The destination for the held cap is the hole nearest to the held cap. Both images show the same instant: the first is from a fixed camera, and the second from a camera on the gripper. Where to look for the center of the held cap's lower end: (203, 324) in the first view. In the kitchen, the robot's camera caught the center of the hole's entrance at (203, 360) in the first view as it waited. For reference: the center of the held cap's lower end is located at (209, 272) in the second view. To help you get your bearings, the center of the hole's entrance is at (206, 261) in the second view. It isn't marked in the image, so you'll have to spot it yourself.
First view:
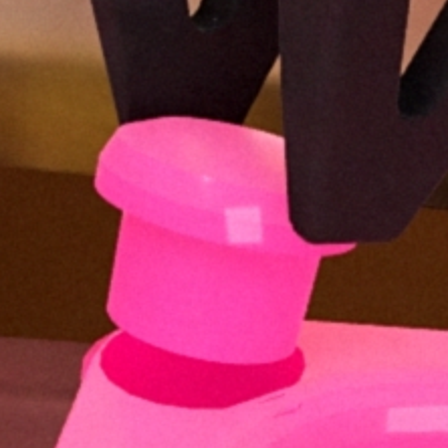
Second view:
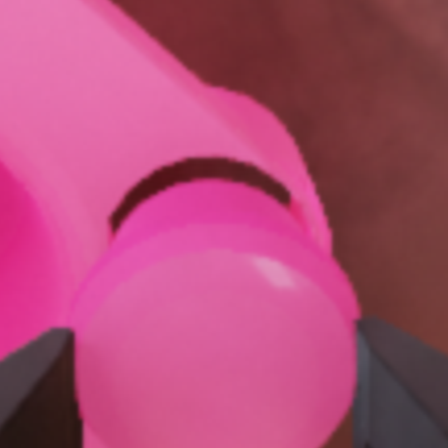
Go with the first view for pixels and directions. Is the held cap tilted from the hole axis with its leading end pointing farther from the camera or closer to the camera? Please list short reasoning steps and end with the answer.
If it were straight, the held cap would be seen about 63° from end-on
It's seen about 71° from end-on
Its back end leans 71 - 63 = 8° farther from the camera, so its leading end points closer to the camera
Final answer: closer

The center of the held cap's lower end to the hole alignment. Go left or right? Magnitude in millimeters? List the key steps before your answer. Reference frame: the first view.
Leading end at (203, 324), hole at (203, 360)
Gap along the axis ≈ 4.6 mm
Pushed straight in, it lands at (202, 359)
Its miss has a component of 1.7 px left
Scale that way ≈ 8.6 px/mm
Offset = 1.7 / 8.6 = 0.2 mm
Final answer: right, 0.2 mm
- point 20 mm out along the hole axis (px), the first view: (208, 199)
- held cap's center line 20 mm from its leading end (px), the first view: (239, 157)
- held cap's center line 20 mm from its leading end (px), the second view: (216, 373)
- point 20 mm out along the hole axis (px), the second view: (214, 319)
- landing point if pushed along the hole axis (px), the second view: (208, 260)
